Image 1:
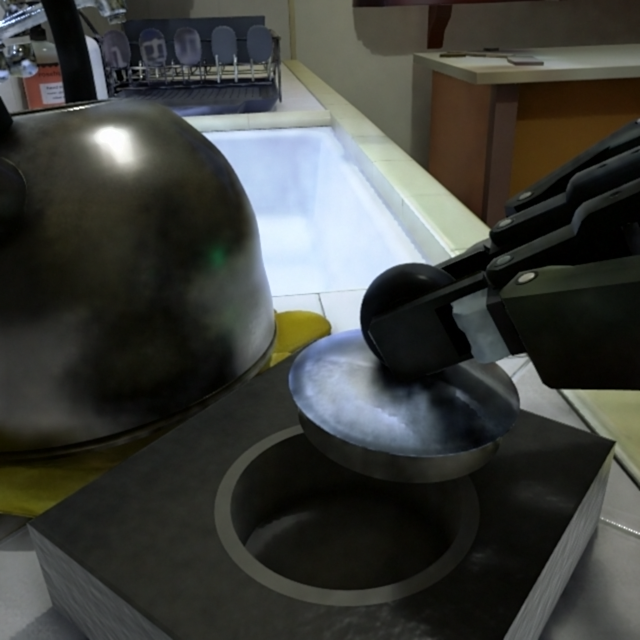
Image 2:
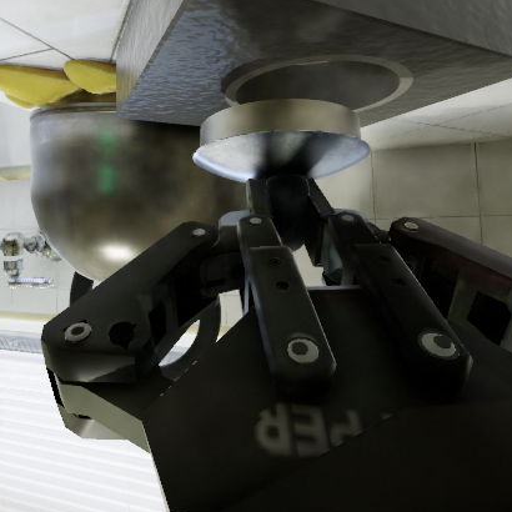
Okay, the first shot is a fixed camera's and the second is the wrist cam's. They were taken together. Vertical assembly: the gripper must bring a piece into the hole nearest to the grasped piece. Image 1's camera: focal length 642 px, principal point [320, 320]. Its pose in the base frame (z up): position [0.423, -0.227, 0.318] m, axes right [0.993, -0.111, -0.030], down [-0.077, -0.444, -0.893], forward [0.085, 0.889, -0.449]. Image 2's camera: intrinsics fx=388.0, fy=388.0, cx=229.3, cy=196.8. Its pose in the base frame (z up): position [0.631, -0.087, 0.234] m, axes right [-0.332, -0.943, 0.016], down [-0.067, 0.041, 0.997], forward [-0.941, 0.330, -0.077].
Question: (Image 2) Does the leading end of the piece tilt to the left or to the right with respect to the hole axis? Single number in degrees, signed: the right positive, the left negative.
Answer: -0.6

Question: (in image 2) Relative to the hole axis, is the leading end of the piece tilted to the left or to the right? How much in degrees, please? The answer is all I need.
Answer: Left, 0.6°

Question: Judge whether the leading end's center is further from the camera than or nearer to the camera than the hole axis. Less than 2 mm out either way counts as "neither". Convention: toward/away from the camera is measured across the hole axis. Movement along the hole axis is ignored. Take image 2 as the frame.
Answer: Nearer

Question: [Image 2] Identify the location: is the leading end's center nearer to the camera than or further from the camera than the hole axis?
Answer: Nearer

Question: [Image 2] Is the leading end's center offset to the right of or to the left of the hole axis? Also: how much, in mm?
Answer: Left, 16.8 mm

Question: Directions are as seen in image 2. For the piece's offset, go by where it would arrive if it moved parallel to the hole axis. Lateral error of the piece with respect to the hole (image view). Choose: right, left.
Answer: Left

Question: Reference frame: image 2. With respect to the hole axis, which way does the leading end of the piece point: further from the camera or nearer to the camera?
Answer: Further

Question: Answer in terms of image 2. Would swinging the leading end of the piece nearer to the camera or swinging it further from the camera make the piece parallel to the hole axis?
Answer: Nearer
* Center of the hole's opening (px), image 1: [345, 495]
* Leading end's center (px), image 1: [398, 413]
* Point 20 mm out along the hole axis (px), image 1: [344, 446]
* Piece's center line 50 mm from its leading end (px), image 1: [416, 277]
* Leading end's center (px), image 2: [278, 130]
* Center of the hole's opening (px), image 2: [314, 94]
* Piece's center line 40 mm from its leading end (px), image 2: [281, 221]
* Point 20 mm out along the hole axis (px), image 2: [315, 135]
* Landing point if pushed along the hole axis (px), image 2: [276, 83]
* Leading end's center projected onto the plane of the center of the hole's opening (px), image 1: [397, 462]
